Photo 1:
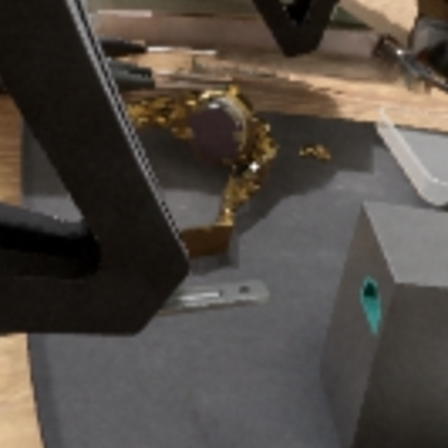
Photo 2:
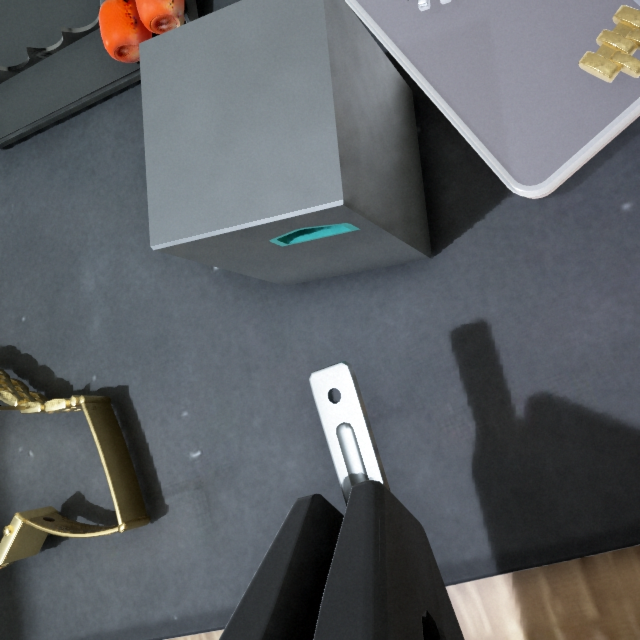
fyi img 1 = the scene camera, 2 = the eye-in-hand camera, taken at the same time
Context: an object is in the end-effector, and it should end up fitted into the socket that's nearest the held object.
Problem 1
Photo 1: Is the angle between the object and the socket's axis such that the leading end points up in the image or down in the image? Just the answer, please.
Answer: up

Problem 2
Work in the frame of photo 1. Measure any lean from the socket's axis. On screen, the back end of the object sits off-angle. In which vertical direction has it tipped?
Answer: Down

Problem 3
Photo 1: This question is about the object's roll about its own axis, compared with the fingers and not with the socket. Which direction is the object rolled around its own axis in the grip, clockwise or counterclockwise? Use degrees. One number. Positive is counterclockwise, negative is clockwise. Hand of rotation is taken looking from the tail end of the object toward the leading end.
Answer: 6

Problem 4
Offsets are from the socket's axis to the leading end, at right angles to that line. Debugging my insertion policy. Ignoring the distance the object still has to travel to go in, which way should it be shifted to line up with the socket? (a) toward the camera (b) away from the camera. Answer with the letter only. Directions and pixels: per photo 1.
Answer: b

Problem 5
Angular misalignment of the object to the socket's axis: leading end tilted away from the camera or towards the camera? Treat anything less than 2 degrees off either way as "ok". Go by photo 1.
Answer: away

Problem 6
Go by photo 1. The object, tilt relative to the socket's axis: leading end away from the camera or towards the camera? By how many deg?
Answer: 8 degrees away

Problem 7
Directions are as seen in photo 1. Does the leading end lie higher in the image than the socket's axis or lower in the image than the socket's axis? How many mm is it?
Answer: 0.4 mm higher
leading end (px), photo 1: [267, 290]
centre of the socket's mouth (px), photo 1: [371, 300]
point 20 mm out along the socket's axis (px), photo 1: [264, 292]
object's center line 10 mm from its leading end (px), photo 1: [212, 296]
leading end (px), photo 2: [327, 366]
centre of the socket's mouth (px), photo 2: [310, 233]
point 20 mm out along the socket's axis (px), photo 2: [322, 368]
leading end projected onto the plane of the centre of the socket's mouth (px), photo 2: [315, 229]
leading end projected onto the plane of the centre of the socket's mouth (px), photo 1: [375, 297]
